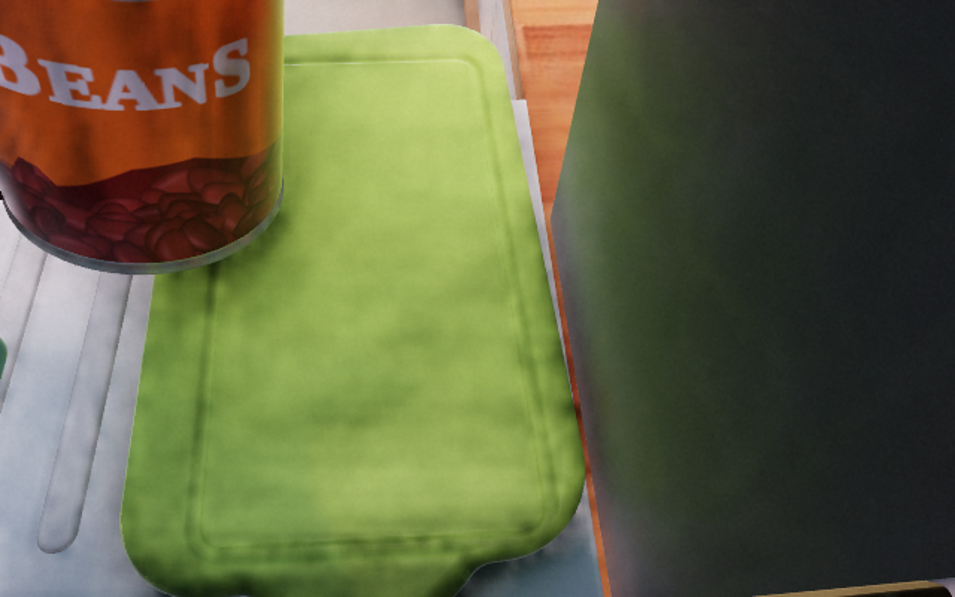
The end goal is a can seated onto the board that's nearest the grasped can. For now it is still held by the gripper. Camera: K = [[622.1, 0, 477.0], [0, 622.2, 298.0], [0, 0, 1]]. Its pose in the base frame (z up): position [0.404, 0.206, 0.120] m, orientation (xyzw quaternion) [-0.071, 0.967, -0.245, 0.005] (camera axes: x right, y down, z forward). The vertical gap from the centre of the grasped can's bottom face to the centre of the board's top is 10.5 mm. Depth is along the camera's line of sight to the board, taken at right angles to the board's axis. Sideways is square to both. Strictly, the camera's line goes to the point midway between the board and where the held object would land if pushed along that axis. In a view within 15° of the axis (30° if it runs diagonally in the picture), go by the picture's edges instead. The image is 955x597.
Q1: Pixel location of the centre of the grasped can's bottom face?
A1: (154, 182)
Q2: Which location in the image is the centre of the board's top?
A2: (353, 250)
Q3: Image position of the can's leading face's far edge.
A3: (122, 107)
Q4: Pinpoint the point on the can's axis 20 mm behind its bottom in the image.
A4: (135, 84)
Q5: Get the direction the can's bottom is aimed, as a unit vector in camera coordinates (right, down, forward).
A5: [-0.25, 0.62, 0.75]
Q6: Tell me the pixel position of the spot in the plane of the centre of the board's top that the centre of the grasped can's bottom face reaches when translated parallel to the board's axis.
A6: (177, 216)
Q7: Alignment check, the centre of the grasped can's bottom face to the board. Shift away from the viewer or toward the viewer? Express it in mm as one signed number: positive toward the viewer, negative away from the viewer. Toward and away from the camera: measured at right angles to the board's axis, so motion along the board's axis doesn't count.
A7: +23.3
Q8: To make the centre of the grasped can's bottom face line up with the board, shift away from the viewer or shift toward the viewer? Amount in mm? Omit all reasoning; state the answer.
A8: 23.3 mm toward
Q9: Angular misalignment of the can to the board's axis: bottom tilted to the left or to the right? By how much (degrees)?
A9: 17° left
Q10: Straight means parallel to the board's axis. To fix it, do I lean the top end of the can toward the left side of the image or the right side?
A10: Left side
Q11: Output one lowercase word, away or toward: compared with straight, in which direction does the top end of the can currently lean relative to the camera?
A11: away
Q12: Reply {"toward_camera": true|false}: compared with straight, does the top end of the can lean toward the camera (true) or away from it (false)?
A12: {"toward_camera": false}
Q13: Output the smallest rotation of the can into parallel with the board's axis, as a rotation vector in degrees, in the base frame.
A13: [-13, 11, 0]
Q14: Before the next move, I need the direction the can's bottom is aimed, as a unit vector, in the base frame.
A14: [0.19, 0.22, -0.96]
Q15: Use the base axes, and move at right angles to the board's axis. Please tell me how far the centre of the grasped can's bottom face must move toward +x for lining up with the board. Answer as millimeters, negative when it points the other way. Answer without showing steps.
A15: -35.2
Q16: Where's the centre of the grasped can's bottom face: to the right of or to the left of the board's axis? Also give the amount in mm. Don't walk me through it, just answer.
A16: 26.6 mm left
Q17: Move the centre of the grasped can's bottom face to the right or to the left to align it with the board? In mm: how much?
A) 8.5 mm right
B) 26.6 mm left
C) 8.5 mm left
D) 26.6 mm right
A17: D
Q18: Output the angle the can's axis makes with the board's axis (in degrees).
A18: 17
